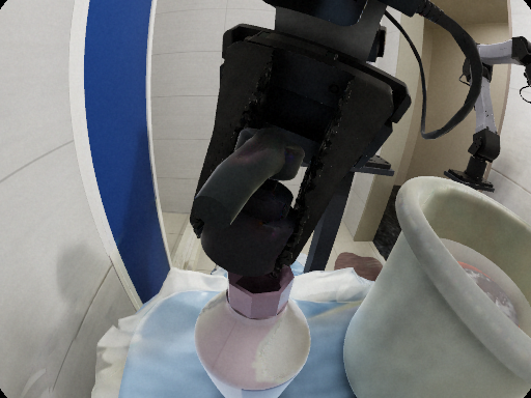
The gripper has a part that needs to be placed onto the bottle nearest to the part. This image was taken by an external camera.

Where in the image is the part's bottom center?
(241, 245)

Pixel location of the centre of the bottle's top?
(260, 270)

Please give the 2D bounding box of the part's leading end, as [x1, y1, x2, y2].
[200, 220, 280, 276]

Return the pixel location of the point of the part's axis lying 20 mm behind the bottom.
(258, 198)

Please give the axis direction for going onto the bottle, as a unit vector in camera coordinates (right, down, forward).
[-0.09, 0.88, 0.48]

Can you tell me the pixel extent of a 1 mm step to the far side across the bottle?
2.0

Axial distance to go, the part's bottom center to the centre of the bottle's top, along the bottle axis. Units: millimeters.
6.7 mm

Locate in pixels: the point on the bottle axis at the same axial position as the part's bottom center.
(261, 257)

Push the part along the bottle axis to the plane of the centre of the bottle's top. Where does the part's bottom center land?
(241, 258)

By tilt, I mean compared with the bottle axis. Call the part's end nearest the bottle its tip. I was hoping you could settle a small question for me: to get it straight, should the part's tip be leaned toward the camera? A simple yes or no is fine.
No

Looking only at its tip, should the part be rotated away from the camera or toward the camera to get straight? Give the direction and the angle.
Away from the camera, 2°

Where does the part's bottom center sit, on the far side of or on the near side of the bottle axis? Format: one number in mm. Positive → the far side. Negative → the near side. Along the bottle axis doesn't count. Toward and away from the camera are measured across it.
5.9

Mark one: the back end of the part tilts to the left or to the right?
right

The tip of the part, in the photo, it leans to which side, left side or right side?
left
